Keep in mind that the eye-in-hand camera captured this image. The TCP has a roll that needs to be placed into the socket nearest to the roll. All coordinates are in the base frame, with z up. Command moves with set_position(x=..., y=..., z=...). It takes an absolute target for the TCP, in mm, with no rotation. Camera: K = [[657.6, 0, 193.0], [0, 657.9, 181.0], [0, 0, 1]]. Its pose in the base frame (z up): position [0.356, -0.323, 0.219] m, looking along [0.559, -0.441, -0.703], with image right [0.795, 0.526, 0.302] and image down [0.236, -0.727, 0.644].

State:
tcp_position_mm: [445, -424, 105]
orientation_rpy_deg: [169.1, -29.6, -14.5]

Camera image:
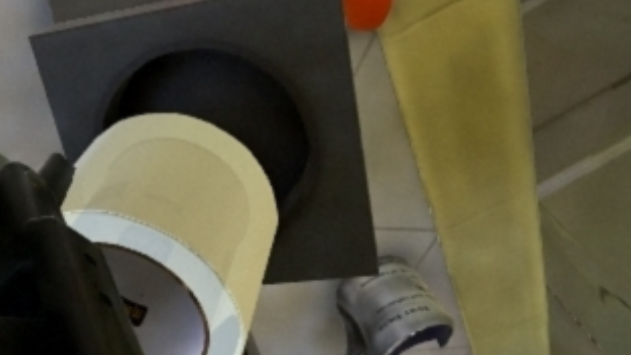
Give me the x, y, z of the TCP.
[445, -424, 105]
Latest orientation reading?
[169.1, -29.6, -14.5]
